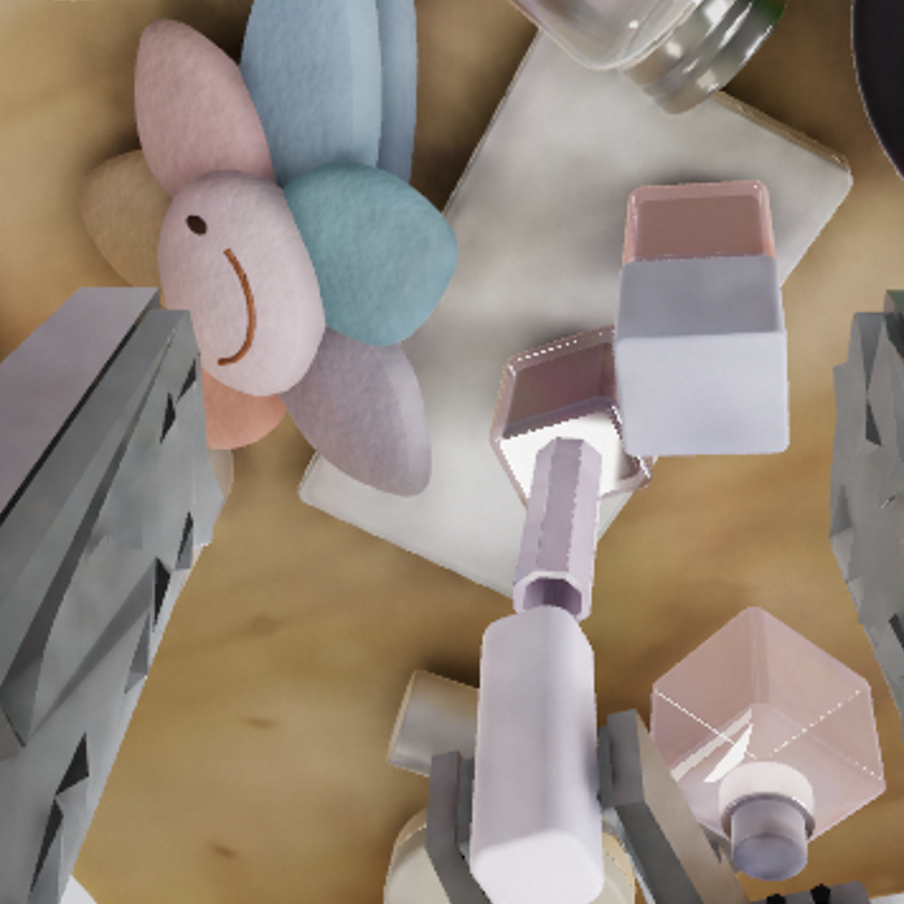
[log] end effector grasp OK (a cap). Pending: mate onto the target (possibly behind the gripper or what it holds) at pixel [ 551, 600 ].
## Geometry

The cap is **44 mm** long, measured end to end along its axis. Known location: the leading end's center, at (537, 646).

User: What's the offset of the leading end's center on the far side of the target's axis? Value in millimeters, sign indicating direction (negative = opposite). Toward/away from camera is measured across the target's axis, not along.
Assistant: -4.0
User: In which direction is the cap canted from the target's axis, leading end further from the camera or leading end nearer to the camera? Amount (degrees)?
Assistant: 1.4° further
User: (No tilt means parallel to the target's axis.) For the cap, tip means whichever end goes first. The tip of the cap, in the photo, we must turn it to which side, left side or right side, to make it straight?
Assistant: right
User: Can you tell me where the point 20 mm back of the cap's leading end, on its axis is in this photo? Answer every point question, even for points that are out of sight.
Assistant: (537, 742)
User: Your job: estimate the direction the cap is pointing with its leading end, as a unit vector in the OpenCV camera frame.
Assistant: [0.02, -0.47, 0.88]
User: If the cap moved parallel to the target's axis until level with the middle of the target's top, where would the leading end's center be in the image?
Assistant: (546, 582)
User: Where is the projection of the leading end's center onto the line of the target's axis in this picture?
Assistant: (542, 665)
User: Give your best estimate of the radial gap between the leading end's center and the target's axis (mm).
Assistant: 4.2
